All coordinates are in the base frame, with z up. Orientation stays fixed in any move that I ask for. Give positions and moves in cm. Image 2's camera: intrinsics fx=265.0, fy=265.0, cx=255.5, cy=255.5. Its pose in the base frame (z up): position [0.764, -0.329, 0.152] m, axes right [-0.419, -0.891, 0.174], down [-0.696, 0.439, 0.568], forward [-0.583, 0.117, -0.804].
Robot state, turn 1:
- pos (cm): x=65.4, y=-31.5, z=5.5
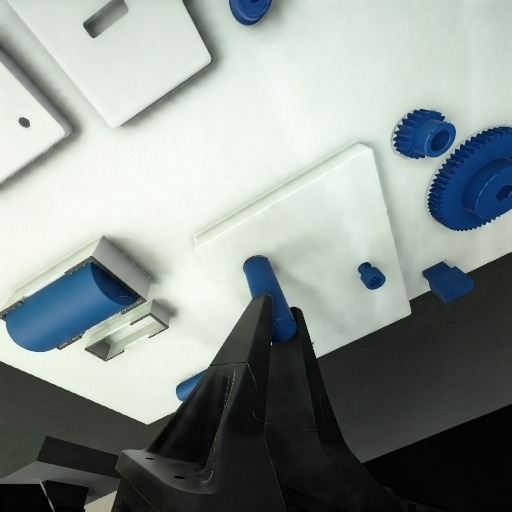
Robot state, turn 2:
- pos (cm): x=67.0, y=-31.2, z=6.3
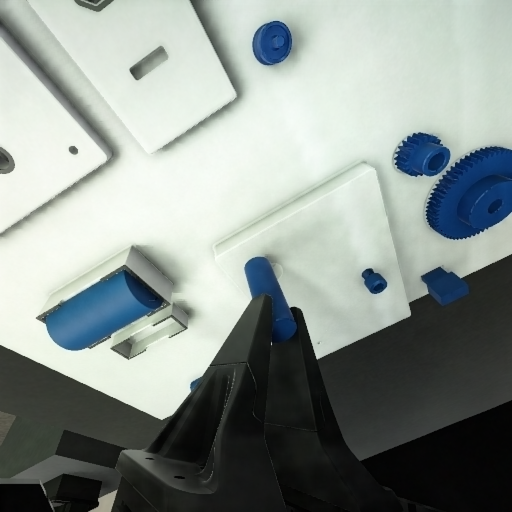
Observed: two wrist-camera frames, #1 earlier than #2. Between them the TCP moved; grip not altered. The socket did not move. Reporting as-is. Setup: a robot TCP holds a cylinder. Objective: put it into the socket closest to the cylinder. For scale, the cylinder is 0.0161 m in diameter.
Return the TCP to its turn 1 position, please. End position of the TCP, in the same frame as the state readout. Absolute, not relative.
x=65.4, y=-31.5, z=5.5
